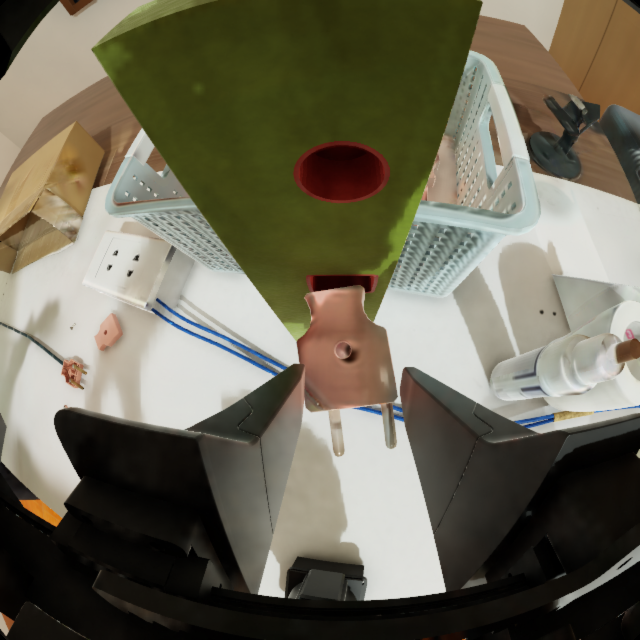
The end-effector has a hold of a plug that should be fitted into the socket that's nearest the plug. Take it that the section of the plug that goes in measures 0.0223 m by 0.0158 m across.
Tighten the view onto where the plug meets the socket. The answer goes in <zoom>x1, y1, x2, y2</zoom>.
<zoom>240, 200, 520, 480</zoom>
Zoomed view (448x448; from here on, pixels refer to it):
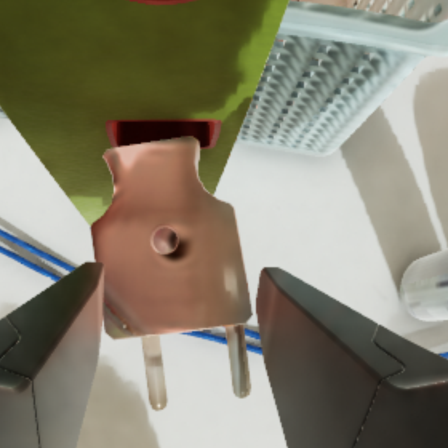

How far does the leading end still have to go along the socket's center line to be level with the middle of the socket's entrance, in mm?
3.7 mm

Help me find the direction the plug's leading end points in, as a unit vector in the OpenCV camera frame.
[-0.11, -0.96, 0.26]

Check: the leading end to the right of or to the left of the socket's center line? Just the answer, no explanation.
left

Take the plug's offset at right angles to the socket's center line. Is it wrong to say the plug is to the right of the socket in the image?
Yes

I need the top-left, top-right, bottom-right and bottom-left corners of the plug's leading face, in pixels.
(99, 146), (197, 131), (199, 152), (112, 166)

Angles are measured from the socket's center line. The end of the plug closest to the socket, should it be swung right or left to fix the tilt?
It should be swung right.

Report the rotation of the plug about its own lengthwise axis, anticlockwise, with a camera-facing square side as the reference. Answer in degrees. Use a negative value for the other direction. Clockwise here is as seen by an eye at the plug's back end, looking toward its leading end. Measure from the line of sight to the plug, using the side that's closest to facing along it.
4

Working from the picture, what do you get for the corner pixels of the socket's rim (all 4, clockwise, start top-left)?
(110, 121), (216, 120), (209, 147), (116, 147)

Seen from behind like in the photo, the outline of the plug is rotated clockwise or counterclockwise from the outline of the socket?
counterclockwise

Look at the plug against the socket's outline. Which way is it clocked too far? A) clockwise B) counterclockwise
B

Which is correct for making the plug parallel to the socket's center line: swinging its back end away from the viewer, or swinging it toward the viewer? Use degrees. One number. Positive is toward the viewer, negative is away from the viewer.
0

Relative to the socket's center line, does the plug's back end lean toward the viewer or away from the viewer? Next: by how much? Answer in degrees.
0 deg

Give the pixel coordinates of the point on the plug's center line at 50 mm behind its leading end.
(179, 366)

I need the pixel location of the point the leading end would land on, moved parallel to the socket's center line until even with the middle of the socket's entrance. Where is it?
(152, 135)

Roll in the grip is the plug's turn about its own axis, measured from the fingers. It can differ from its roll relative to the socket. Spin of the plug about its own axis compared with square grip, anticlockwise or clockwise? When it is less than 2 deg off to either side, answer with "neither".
anticlockwise

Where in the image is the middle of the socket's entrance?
(163, 135)

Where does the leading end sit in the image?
(152, 149)

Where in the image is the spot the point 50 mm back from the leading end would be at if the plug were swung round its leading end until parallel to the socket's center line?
(151, 367)
